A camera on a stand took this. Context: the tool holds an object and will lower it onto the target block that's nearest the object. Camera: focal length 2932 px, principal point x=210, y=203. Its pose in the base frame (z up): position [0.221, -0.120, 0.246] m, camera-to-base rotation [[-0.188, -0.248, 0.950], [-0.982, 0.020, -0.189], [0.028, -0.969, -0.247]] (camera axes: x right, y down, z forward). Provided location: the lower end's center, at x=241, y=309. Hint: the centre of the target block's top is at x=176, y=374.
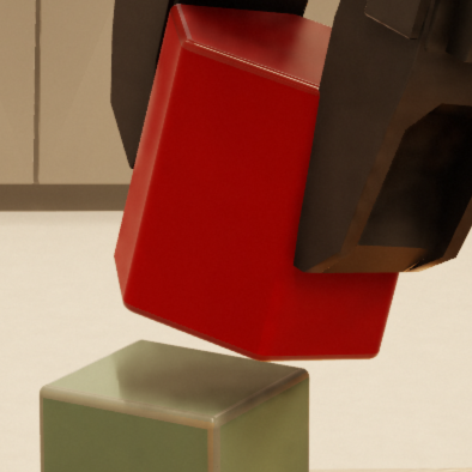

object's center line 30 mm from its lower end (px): x=293, y=113
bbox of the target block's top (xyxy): [35, 333, 314, 419]
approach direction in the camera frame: [-0.03, 0.97, 0.25]
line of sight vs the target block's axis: 72°
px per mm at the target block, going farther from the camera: 2.1
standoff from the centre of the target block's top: 10 mm
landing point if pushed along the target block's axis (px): x=239, y=378

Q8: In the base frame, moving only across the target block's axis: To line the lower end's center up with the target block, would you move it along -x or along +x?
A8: +x

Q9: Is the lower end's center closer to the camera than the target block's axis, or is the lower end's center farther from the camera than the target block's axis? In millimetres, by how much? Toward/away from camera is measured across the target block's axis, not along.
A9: closer, 1 mm

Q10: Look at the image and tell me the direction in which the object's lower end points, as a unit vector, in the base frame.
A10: [0.08, 0.21, -0.98]

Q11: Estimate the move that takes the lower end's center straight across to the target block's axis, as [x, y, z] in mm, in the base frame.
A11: [2.6, 8.8, 0.0]

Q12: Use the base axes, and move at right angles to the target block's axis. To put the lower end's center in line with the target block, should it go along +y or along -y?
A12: +y

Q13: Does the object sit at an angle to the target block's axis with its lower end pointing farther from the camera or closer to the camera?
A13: farther

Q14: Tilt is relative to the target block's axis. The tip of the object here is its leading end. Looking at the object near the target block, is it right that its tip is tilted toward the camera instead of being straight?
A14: No

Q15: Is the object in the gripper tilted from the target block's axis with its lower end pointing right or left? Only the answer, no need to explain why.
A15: left

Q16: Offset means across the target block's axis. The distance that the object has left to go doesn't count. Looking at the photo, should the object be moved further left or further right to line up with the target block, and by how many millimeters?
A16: Further left, 9 mm

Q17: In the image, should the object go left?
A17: Yes
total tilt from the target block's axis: 13°
